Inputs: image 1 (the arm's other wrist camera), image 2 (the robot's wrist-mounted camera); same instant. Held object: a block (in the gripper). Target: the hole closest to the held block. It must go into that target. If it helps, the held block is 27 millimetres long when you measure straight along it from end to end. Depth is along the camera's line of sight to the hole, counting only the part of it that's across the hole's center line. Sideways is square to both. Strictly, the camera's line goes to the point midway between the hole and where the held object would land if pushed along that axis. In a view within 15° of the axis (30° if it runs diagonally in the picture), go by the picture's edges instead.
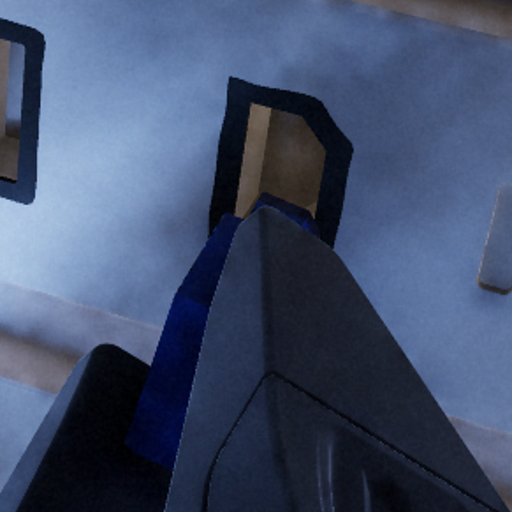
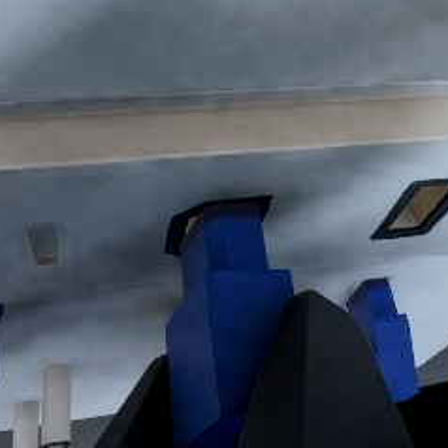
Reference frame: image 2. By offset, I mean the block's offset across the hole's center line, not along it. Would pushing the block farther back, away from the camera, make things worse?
No

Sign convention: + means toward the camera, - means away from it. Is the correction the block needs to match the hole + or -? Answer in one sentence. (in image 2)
The correction is -.
